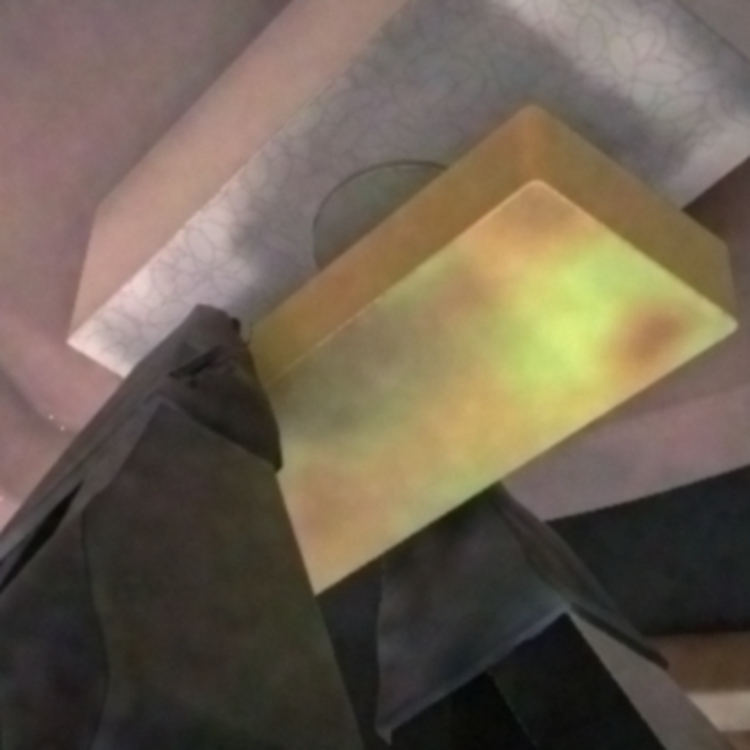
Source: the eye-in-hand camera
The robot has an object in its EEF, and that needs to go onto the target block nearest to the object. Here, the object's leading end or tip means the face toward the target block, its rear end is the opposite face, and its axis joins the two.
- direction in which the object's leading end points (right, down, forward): [0.09, -0.76, 0.64]

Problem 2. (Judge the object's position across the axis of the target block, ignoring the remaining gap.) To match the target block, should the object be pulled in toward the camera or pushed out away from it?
Pulled in

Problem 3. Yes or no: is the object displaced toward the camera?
No
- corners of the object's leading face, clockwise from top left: (28, 507), (532, 98), (732, 247), (206, 599)
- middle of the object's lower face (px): (341, 392)
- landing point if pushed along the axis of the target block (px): (345, 317)

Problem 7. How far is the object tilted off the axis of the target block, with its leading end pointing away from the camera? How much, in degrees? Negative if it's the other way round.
-4

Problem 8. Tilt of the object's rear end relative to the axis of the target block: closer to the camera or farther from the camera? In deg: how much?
farther, 4°

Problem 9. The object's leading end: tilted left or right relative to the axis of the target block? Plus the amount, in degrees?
0°
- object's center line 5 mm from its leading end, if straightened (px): (339, 428)
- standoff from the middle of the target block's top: 10.9 mm
